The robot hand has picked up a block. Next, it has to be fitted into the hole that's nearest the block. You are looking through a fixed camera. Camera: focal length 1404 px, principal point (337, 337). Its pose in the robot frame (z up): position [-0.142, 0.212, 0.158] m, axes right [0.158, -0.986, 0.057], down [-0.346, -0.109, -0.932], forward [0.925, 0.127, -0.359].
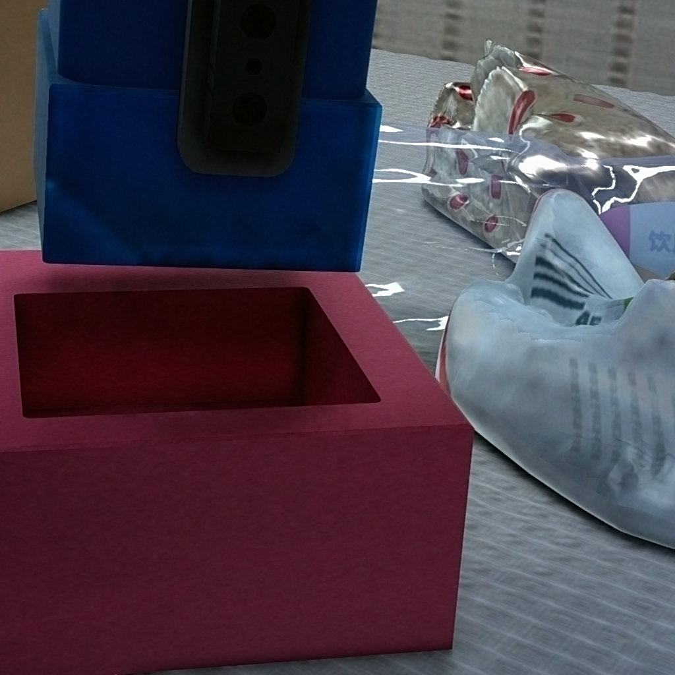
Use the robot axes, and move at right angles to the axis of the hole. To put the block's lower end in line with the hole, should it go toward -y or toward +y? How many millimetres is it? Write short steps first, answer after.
Move to the right ≈ 0.0 mm, along [0.25, -0.97, 0.00]
Move away from the viewer ≈ -25.7 mm, along [0.97, 0.25, 0.00]
y: 0.0 × -0.97 + -25.7 × 0.25 = -6.4 mm
=> 6.4 mm -y
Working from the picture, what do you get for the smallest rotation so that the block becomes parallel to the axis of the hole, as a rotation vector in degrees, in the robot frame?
[-4, 3, 0]
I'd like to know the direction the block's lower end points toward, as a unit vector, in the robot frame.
[0.05, 0.07, -1.00]
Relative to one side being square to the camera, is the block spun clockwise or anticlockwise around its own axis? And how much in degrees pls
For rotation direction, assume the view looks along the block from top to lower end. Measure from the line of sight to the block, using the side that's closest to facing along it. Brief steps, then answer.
Across its lower end, its midline runs from (37, 206) to (328, 217)
Square to the camera, that would run from (38, 198) to (331, 225)
So it's rolled about 9° anticlockwise
=> 9° anticlockwise
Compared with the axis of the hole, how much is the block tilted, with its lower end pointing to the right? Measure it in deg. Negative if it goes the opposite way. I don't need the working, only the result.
-3
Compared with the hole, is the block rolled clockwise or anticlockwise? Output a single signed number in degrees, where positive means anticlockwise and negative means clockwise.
0
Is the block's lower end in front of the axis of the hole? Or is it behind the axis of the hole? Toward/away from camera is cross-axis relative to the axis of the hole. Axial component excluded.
behind
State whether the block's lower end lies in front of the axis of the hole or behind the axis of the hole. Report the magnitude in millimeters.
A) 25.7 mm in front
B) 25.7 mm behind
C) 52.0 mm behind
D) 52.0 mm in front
B
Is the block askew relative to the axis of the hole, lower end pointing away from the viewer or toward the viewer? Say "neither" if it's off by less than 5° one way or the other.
neither
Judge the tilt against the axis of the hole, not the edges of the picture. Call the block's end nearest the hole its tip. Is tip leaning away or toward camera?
away
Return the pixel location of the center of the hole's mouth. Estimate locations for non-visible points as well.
(184, 344)
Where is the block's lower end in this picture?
(186, 211)
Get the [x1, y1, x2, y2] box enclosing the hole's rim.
[13, 286, 383, 418]
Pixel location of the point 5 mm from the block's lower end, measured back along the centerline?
(188, 190)
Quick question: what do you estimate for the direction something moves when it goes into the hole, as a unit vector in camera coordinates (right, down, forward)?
[-0.06, 0.93, 0.36]
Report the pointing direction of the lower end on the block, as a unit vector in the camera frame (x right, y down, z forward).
[-0.12, 0.90, 0.41]
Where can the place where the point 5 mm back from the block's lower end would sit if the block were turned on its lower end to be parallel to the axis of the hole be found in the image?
(187, 189)
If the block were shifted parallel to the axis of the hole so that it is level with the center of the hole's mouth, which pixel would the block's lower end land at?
(184, 302)
